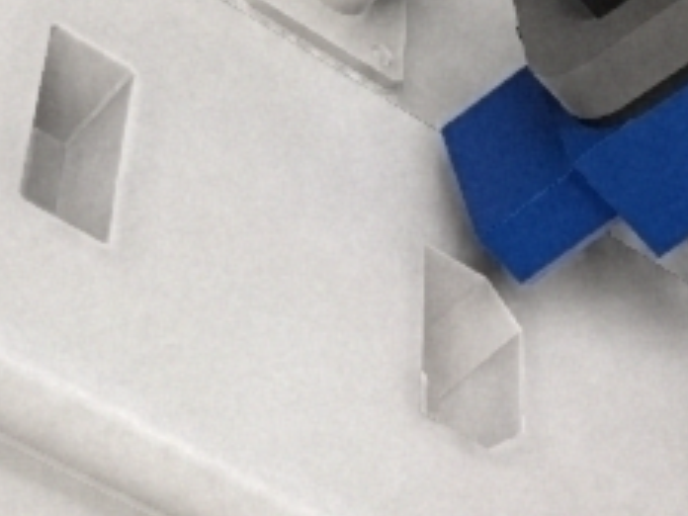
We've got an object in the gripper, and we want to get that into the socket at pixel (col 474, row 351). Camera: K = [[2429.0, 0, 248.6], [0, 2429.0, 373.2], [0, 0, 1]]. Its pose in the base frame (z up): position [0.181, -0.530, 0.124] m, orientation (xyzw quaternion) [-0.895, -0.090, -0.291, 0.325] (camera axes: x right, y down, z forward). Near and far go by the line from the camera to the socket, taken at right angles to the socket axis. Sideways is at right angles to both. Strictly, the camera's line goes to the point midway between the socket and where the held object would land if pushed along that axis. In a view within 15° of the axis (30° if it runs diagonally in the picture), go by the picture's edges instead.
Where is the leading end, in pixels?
[487, 212]
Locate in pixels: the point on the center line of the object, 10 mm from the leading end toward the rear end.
[585, 140]
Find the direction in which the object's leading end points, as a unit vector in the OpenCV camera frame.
[-0.77, 0.56, 0.32]
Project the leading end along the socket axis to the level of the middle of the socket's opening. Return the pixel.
[456, 238]
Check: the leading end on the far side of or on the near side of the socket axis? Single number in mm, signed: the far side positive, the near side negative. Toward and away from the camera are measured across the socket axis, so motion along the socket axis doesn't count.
9.0
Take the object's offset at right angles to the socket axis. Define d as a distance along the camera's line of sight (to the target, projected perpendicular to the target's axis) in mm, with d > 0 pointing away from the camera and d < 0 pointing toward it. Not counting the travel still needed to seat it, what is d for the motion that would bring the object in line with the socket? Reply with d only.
-9.0
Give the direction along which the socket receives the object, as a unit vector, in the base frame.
[0.00, 0.00, -1.00]
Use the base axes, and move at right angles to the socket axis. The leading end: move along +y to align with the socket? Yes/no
no
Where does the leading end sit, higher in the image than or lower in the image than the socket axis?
higher
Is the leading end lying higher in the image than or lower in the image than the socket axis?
higher
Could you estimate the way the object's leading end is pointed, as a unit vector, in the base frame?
[-0.28, -0.21, -0.94]
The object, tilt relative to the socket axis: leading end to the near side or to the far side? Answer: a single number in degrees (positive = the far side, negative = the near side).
-20
